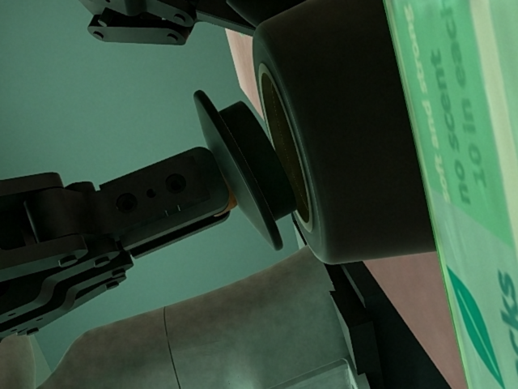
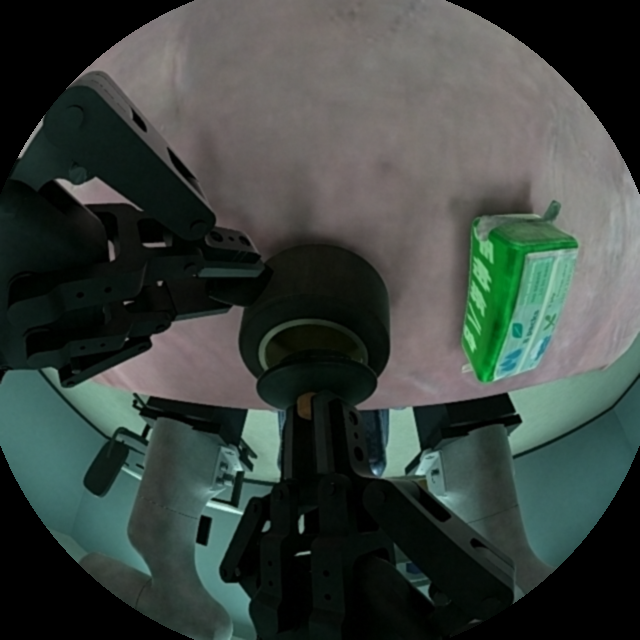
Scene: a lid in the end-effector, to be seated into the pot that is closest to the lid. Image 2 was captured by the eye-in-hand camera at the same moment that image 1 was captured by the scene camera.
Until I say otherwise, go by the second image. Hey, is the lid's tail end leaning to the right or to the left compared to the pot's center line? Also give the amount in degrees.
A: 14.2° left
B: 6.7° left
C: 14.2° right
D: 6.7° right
D
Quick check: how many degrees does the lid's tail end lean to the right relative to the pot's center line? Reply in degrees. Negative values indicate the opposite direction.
+6.7
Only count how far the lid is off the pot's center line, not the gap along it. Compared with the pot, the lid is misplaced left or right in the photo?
Right
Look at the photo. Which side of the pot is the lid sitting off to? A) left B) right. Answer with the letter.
B
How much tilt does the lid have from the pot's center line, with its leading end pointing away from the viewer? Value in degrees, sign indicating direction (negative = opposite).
-9.2
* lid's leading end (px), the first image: (268, 155)
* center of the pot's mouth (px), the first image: (284, 148)
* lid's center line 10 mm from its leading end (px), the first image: (242, 169)
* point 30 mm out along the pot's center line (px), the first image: (201, 172)
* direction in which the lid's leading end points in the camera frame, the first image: [0.88, -0.46, 0.08]
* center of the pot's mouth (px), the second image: (312, 362)
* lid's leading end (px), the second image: (316, 371)
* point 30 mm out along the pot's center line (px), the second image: (308, 409)
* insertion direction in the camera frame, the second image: [0.05, -0.61, 0.79]
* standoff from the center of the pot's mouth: 6.2 mm
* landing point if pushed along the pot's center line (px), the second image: (316, 362)
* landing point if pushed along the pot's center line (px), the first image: (285, 150)
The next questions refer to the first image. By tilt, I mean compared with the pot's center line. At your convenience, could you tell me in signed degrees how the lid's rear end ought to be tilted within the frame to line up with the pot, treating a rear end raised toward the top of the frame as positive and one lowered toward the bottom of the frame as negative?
+11.3°
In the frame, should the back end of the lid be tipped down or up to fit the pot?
up
